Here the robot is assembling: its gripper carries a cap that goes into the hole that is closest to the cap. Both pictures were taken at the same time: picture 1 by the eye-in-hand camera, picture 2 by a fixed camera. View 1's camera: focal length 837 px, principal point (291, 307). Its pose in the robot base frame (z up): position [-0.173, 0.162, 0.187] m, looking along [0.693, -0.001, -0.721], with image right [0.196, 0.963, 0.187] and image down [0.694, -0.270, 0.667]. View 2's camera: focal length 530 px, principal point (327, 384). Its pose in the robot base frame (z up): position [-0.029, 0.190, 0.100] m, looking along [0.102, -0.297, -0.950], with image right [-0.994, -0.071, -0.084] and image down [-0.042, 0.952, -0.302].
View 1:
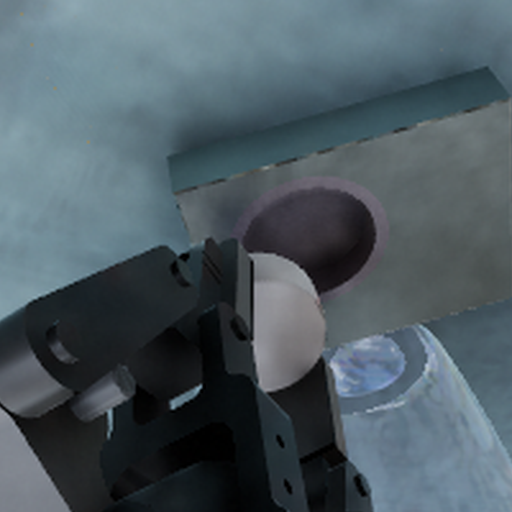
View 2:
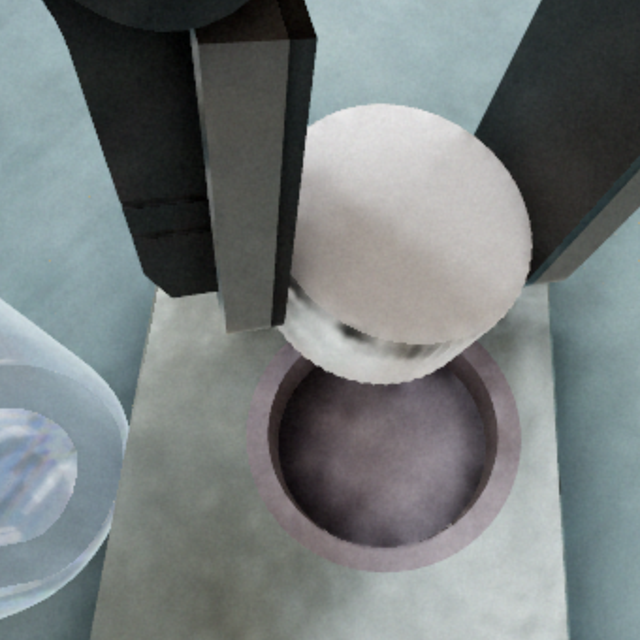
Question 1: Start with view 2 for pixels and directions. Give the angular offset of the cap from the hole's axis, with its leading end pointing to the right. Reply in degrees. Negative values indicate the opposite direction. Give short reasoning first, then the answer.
Leading end at (371, 278)
10 mm back along its center line: (391, 242)
If it were straight, that would be at (371, 239)
The difference has a component of 20.6 px to the right
At about 8.11 px/mm, that's 20.6 / 8.11 = 2.5 mm
Its rear end leans asin(2.5 / 10) = 14° that way, so its leading end points to the left
So: -14

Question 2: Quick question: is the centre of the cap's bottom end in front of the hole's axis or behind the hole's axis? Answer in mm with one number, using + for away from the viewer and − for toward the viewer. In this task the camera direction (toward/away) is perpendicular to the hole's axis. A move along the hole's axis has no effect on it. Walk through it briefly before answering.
View 2: leading end at (371, 278), hole at (380, 428)
View 1: leading end at (254, 307), hole at (309, 245)
Let g be the gap along the axis, d the offset away from view 2's camera, and s the offset to the right in view 2
s ≈ -1.6 mm
In view 2 it looks 21.0 mm out along the axis: 0.22 g + 0.97 d + 0.04 s = 21.0
In view 1 it looks 10.7 mm out along the axis: 0.64 g - 0.02 d - 0.76 s = 10.7
Solving: g = 15.4 mm, d = 18.2 mm
So: +18.2
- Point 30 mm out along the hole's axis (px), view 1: (334, 322)
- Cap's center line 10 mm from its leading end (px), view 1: (259, 326)
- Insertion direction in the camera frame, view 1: [-0.19, -0.67, 0.72]
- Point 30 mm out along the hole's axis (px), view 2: (383, 364)
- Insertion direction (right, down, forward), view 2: [0.08, 0.30, 0.95]
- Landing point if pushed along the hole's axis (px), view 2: (372, 323)
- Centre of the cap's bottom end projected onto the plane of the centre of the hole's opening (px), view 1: (246, 269)
